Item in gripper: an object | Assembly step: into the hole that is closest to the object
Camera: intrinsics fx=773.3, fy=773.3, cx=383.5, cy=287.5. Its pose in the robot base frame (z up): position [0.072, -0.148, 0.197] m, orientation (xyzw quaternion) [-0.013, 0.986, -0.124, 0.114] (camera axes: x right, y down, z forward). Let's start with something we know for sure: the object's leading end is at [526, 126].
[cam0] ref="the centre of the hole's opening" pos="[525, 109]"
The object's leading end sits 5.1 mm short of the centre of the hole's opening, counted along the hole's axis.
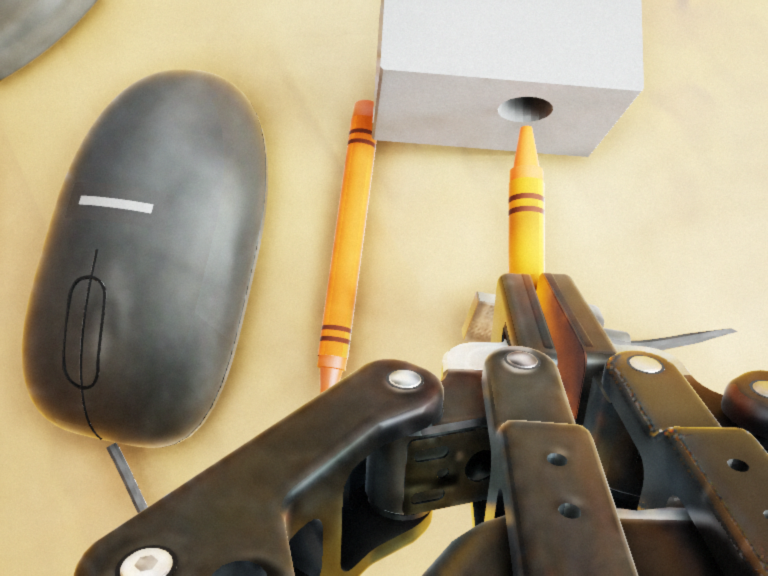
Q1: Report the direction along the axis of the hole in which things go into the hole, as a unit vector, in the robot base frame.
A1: [0.00, -1.00, 0.00]
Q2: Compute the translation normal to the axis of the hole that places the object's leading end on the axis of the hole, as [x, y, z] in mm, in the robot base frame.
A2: [0.3, 0.0, -1.5]
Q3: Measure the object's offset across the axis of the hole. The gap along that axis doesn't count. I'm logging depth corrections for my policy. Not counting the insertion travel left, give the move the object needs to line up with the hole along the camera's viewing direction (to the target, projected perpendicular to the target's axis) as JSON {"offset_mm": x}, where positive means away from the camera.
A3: {"offset_mm": 1.6}
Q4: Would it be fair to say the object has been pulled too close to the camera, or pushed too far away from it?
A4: pulled
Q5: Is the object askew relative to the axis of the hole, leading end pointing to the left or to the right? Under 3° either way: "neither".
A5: neither
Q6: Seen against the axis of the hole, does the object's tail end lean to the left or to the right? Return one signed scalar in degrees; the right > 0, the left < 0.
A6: 0.7
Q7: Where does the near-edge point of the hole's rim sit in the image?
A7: [525, 96]
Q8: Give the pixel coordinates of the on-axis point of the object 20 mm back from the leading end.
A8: [526, 208]
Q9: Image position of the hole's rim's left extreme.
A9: [497, 110]
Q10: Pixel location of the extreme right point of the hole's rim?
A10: [553, 109]
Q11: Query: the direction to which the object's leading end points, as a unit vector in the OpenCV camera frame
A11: [0.04, -0.97, 0.23]
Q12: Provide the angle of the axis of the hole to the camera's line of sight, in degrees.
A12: 62.9
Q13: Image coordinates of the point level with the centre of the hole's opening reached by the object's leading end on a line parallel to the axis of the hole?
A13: [526, 106]
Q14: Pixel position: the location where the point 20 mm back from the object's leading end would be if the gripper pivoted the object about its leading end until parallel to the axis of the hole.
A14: [525, 208]
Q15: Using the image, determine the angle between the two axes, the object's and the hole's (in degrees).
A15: 1.0
